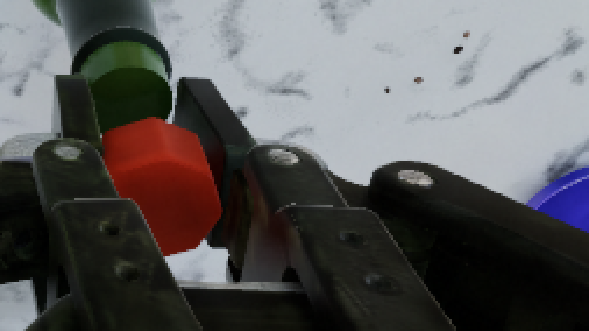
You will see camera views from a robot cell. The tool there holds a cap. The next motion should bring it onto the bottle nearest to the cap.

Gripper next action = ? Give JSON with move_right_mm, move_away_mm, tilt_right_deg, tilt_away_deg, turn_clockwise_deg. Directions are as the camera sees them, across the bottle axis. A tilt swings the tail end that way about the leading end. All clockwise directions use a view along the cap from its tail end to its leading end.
{"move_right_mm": -0.3, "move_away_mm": -2.1, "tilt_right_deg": -2, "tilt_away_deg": 5, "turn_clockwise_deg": 0}
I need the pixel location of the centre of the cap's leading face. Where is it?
(145, 169)
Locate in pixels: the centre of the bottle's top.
(128, 104)
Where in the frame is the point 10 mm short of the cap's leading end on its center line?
(154, 198)
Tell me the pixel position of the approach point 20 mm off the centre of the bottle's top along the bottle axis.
(141, 159)
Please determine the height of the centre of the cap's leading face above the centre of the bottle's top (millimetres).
21
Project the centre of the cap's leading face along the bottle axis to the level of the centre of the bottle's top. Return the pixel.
(131, 111)
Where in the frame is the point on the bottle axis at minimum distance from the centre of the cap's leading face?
(142, 162)
